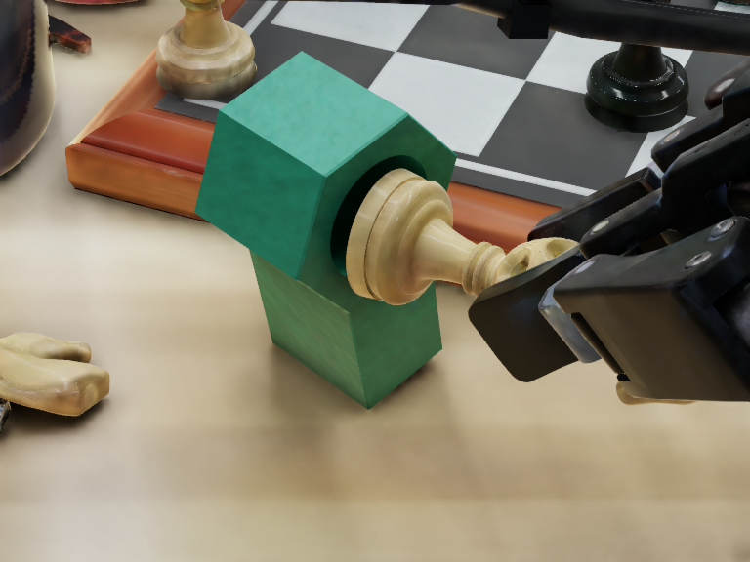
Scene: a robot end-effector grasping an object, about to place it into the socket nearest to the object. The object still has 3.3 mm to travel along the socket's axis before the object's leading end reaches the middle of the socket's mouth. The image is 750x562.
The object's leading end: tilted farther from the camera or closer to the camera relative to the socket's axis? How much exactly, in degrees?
closer, 6°
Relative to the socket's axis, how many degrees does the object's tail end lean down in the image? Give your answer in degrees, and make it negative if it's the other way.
-11
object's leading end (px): [383, 232]
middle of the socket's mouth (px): [379, 217]
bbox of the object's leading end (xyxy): [345, 168, 420, 296]
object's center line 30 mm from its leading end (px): [495, 273]
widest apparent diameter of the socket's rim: 136 px
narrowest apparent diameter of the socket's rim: 78 px
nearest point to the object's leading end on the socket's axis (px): [389, 223]
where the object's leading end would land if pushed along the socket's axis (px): [373, 226]
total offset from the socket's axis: 2.5 mm
